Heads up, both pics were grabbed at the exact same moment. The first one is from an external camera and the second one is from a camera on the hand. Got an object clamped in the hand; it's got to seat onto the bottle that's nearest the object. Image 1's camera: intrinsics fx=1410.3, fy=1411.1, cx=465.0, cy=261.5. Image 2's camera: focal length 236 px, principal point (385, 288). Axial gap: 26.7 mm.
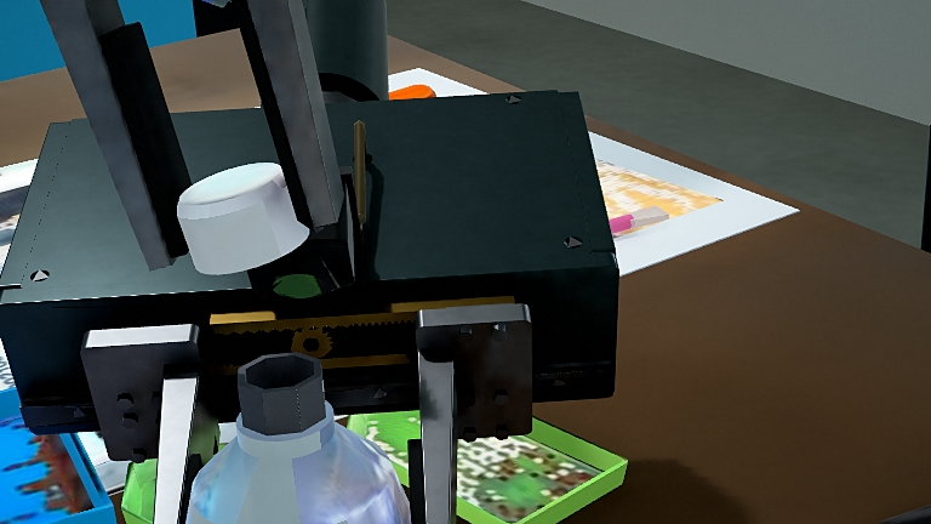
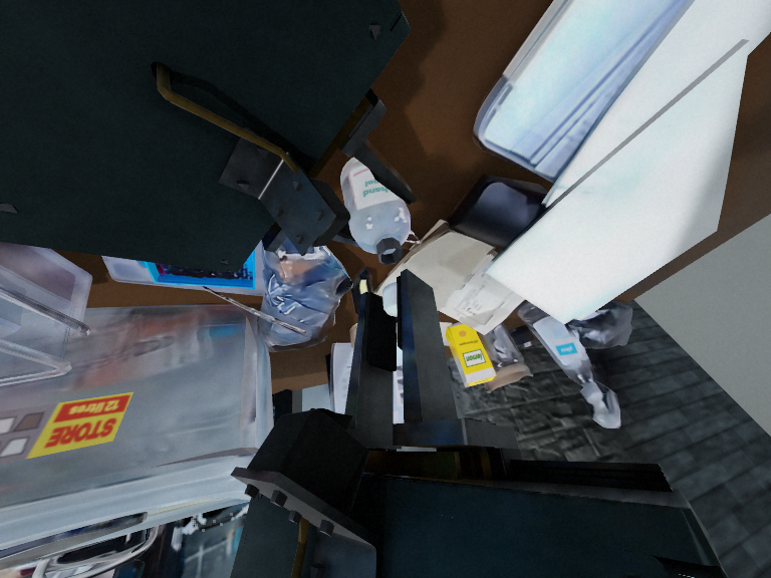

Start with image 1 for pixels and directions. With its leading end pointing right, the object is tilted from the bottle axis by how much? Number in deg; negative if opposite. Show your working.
Leading end at (252, 247)
10 mm back along its center line: (235, 198)
If it were straight, that would be at (246, 196)
The difference has a component of 11.0 px left
At about 5.57 px/mm, that's 11.0 / 5.57 = 2.0 mm
Its back end leans asin(2.0 / 10) = 12° that way, so its leading end points right
Final answer: 12
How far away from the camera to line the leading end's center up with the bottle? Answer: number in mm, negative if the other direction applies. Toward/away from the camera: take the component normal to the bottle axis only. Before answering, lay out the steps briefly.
Image 1: leading end at (252, 247), bottle at (279, 371)
Image 2: leading end at (400, 290), bottle at (391, 256)
Let g be the gap along the axis, d the offset away from image 1's camera, and s the offset to the right in image 1
s ≈ -2.2 mm
In image 1 it looks 23.2 mm out along the axis: 0.89 g + 0.45 d = 23.2
In image 2 it looks 21.1 mm out along the axis: 0.73 g - 0.54 d - 0.41 s = 21.1
Solving: g = 26.7 mm, d = -1.3 mm
Final answer: 1.3
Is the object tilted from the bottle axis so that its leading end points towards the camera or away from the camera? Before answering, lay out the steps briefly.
Leading end at (252, 247)
10 mm back along its center line: (235, 198)
If it were straight, that would be at (246, 196)
The difference has a component of 0.9 px away from the camera
At about 1.86 px/mm, that's 0.9 / 1.86 = 0.5 mm
Its back end leans asin(0.5 / 10) = 3° that way, so its leading end points towards the camera
Final answer: Towards
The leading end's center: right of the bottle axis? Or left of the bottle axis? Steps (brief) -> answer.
Leading end at (252, 247), bottle at (279, 371)
Gap along the axis ≈ 26.7 mm
Pushed straight on, it lands at (268, 376)
Its miss has a component of 11.8 px left
Scale that way ≈ 5.26 px/mm
Offset = 11.8 / 5.26 = 2.2 mm
Final answer: Left
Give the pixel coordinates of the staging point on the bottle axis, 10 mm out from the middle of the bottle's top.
(273, 325)
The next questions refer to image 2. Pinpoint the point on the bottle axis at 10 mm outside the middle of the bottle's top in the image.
(394, 267)
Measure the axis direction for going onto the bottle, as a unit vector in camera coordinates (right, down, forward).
[-0.22, -0.78, 0.59]
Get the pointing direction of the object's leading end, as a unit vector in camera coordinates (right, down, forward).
[-0.06, -0.87, 0.50]
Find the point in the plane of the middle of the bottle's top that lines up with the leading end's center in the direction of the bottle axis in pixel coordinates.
(390, 259)
